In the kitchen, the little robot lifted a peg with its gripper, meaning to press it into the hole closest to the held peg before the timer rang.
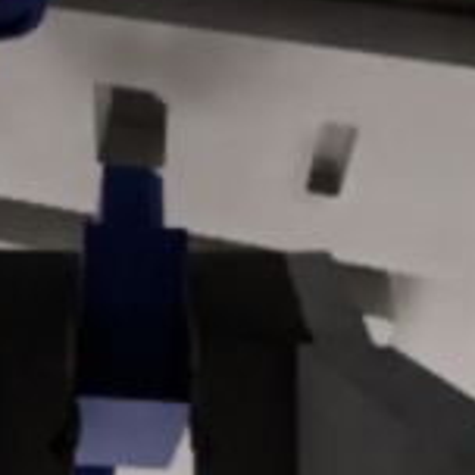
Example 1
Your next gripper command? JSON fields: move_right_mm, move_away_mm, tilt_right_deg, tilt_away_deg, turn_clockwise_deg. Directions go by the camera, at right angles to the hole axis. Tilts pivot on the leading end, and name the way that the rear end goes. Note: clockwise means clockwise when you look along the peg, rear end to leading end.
{"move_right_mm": -1.6, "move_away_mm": 4.5, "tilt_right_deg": -10, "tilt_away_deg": 0, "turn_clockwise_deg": -6}
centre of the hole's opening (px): (130, 131)
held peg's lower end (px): (127, 200)

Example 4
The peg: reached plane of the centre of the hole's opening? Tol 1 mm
no
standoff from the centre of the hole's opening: 13 mm
